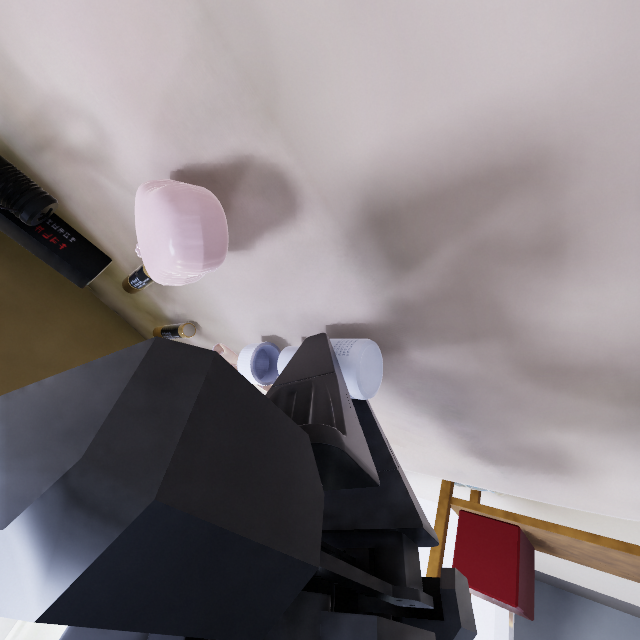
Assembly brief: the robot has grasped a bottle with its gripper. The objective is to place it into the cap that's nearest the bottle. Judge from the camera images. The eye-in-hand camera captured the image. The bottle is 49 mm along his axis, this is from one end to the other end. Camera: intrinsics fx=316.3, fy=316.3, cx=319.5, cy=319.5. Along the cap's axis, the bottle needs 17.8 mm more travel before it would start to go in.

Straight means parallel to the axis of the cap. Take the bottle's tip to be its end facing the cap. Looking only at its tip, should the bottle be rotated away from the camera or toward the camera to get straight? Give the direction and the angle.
Away from the camera, 3.6°

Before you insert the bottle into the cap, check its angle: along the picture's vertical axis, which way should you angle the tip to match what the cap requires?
Down

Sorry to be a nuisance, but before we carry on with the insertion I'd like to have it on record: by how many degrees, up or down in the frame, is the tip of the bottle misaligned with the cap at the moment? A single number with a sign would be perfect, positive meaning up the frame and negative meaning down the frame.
+2.0°

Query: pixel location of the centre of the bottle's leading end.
(289,363)

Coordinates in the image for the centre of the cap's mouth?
(267,363)

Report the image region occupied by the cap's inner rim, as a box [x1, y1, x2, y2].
[252, 345, 281, 382]

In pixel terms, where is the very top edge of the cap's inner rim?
(268,344)

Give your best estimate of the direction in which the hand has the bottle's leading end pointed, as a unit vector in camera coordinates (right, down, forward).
[-0.80, 0.03, 0.59]

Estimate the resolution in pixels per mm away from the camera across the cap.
1.4

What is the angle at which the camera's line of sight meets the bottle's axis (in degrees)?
48.2°

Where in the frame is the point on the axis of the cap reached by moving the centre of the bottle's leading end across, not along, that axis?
(289,363)

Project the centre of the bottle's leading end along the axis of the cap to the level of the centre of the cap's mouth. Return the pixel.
(267,363)

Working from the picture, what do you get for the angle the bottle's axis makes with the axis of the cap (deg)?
4.1°
